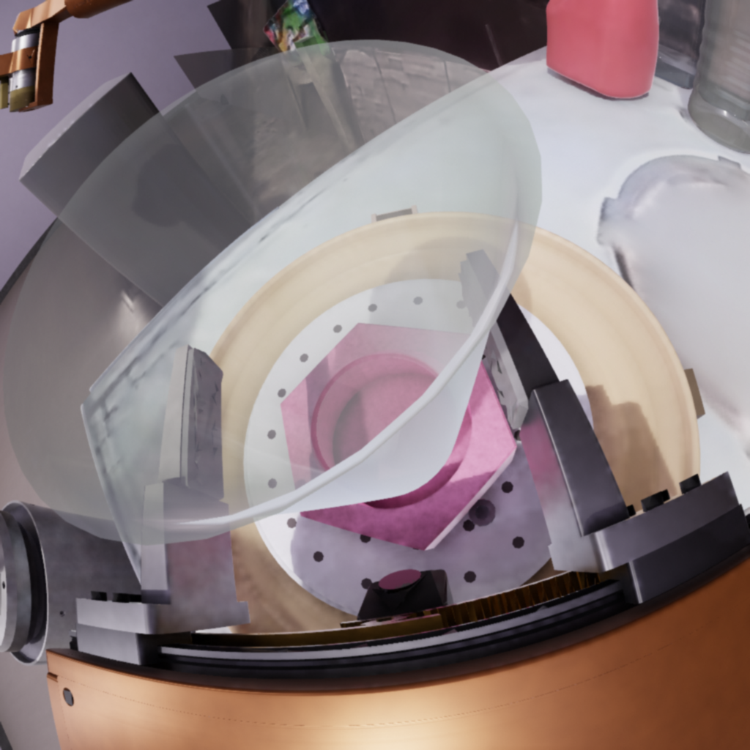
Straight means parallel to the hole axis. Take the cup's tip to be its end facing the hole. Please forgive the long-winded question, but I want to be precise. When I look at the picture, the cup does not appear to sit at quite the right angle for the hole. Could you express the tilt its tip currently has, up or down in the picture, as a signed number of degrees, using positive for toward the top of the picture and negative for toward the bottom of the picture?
+2°

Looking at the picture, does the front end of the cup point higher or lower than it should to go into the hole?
higher

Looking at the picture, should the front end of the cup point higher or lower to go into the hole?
lower

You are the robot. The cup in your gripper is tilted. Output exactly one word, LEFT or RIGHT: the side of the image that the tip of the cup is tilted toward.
LEFT

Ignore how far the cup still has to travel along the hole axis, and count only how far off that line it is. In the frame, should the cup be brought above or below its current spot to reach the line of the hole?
Above
